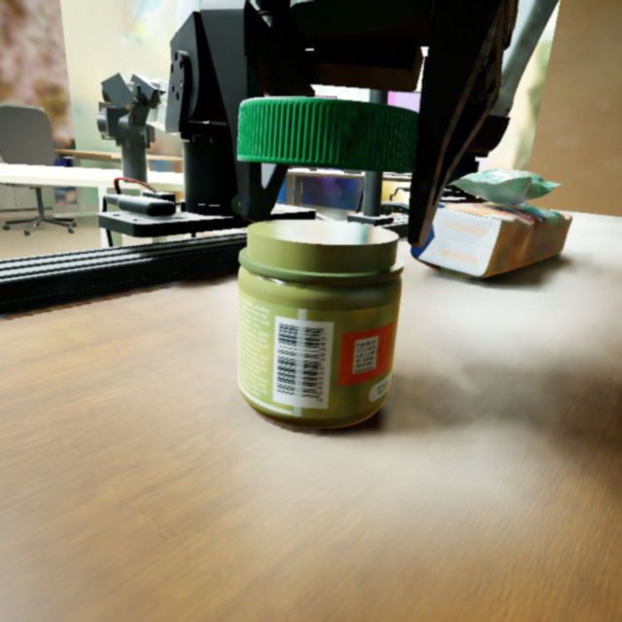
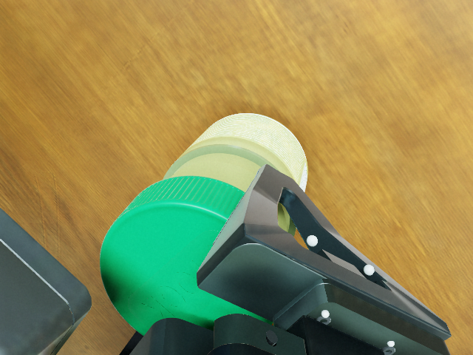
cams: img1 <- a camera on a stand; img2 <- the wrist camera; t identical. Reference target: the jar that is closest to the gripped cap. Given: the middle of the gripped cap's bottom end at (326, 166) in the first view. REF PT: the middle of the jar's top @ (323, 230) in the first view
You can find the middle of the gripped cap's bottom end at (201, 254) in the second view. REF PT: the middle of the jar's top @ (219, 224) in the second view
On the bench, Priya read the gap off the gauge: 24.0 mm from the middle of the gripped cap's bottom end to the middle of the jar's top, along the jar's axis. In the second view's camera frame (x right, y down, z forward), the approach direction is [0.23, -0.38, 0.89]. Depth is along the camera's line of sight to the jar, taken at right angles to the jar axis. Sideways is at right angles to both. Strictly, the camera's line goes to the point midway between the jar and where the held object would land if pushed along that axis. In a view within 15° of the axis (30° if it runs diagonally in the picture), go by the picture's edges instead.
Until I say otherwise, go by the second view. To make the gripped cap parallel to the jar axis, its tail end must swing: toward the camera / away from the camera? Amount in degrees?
0.7° toward
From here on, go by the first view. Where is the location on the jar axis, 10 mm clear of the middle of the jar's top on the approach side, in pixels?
(324, 204)
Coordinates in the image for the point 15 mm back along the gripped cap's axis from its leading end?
(330, 124)
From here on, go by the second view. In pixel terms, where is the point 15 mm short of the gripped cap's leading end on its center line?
(189, 277)
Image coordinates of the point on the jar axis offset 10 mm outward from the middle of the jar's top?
(212, 236)
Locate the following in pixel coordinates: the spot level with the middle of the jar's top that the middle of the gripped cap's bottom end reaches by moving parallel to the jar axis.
(218, 224)
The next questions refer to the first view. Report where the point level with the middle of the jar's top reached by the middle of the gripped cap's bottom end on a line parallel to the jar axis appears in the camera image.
(323, 230)
